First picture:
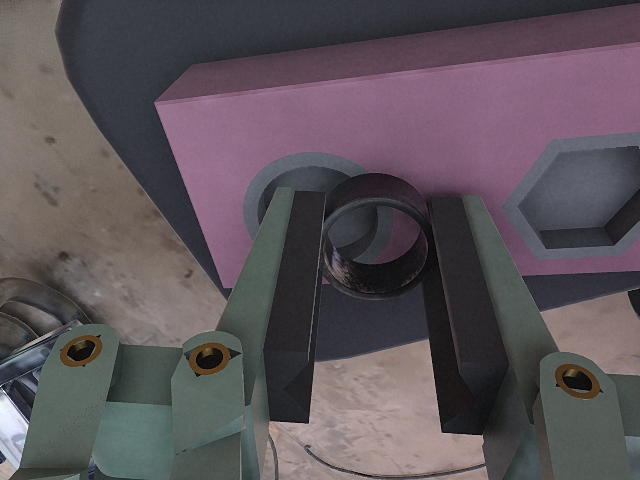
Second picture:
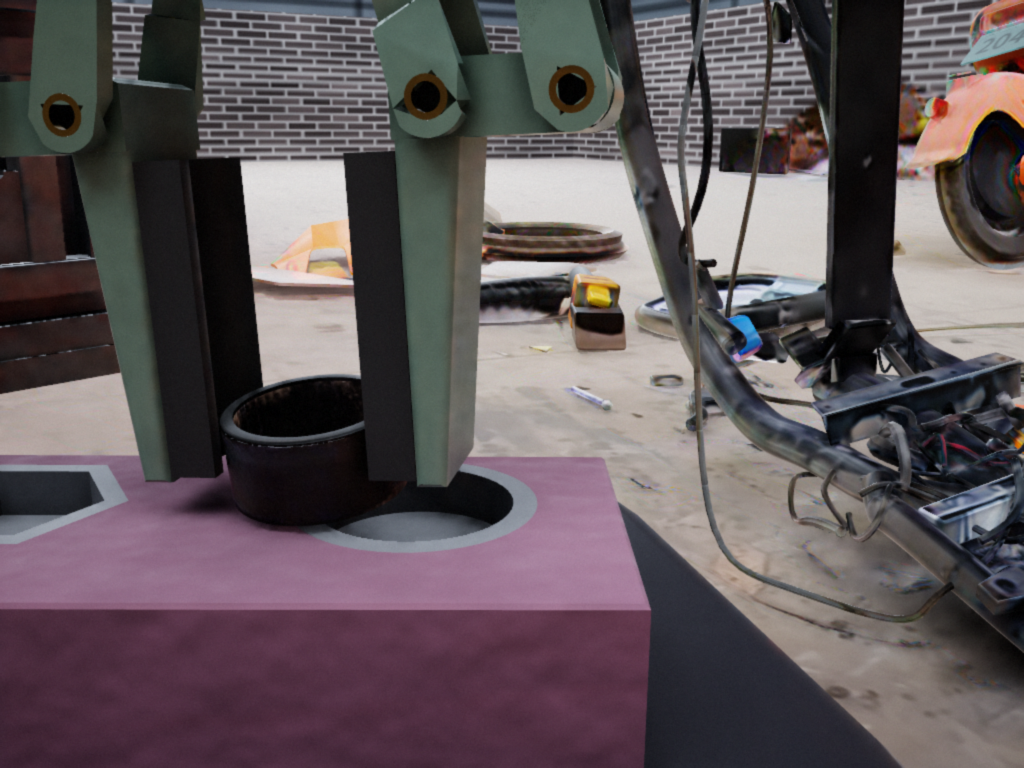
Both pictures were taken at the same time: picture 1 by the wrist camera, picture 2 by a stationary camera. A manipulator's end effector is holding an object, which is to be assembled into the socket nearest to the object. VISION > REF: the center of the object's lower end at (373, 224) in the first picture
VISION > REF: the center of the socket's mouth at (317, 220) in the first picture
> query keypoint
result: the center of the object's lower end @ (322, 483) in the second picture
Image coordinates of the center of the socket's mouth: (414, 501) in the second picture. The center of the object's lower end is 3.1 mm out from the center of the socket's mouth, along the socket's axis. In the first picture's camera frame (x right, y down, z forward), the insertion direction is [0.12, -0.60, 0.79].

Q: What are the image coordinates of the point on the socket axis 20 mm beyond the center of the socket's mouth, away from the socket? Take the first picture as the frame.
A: (306, 266)

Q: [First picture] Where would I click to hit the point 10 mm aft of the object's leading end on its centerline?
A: (374, 243)

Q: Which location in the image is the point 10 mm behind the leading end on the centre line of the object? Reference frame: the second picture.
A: (314, 429)

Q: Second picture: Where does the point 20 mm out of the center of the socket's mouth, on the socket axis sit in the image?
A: (412, 388)

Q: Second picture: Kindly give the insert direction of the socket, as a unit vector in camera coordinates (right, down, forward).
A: [-0.01, 0.97, 0.25]

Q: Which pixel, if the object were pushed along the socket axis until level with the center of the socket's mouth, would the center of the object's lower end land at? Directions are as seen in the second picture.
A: (323, 500)

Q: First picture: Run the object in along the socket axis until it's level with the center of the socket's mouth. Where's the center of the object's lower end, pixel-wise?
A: (373, 217)

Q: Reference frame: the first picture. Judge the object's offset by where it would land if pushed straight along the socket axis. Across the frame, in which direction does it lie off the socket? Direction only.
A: right

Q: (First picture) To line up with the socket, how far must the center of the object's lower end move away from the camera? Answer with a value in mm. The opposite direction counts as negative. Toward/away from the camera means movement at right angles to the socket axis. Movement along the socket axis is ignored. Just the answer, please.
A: 3.3

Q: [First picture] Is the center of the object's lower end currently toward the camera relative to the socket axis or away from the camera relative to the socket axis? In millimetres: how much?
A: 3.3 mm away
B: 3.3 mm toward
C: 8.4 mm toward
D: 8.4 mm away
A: B

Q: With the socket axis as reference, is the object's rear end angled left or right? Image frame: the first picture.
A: right

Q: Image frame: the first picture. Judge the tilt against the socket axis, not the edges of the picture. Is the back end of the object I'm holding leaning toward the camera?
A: Yes.
